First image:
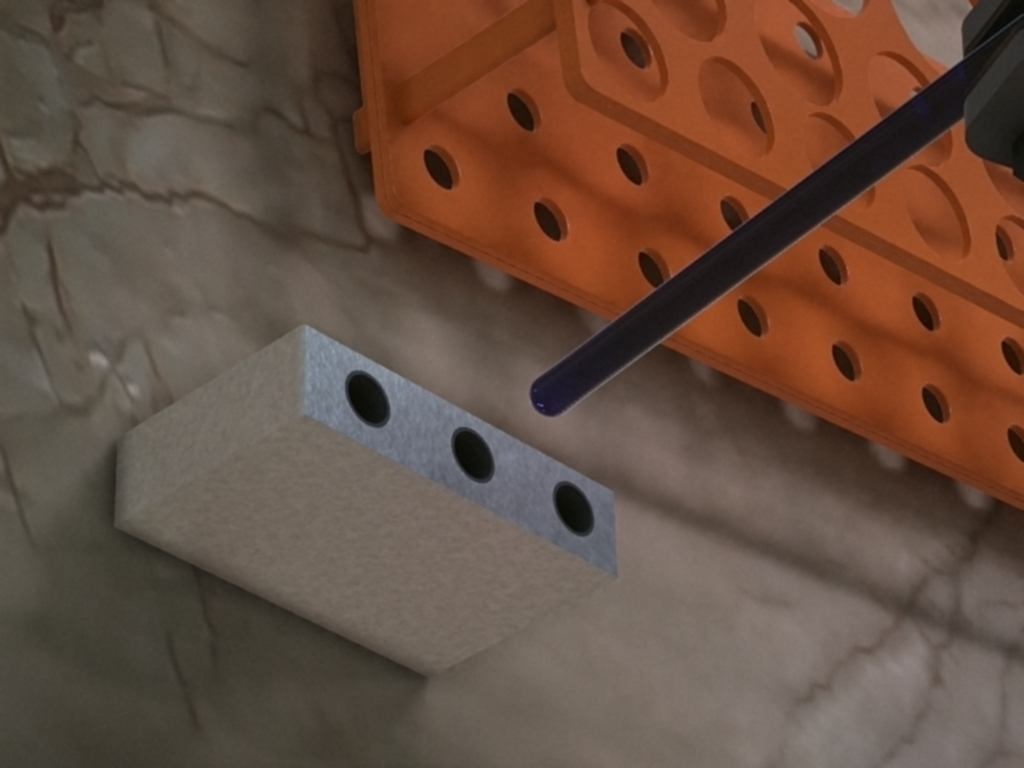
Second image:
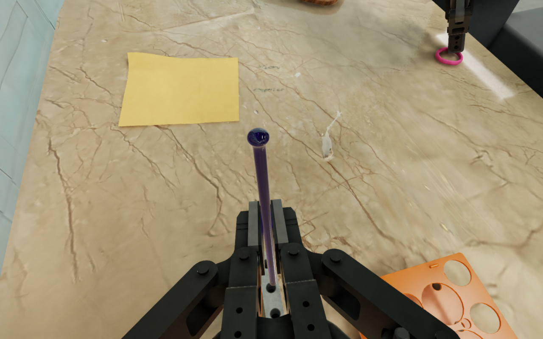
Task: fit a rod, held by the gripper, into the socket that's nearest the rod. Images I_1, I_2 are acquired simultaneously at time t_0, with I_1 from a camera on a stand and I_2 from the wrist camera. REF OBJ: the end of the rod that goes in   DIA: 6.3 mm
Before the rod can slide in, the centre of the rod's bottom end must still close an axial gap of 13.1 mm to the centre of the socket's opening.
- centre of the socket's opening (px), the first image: (472, 455)
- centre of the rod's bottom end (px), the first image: (537, 404)
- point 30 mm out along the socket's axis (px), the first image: (626, 368)
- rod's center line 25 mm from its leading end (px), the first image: (649, 321)
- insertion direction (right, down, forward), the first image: [-0.71, 0.41, 0.57]
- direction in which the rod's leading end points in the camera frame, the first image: [-0.61, 0.46, 0.65]
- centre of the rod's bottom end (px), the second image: (273, 283)
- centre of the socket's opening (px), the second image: (271, 287)
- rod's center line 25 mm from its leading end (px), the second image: (271, 269)
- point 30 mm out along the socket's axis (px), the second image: (270, 277)
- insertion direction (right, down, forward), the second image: [0.02, 0.57, 0.82]
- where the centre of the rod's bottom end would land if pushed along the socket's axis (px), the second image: (273, 287)
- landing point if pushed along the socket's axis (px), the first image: (472, 442)
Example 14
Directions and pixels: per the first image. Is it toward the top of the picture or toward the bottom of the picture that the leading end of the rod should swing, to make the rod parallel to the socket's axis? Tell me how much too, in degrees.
5° up
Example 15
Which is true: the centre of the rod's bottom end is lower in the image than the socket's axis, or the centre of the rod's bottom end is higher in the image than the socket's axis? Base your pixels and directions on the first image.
higher
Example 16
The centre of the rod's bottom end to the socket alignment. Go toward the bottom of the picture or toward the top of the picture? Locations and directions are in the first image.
down
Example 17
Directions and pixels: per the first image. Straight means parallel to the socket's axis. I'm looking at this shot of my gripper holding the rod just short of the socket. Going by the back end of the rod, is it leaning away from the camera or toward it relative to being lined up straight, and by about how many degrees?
Toward the camera, 6°
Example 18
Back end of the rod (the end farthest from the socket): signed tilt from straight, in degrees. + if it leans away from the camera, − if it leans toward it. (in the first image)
-6°
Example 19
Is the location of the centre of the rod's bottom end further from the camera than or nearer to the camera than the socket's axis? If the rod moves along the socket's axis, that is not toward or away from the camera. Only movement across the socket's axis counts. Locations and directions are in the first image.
further
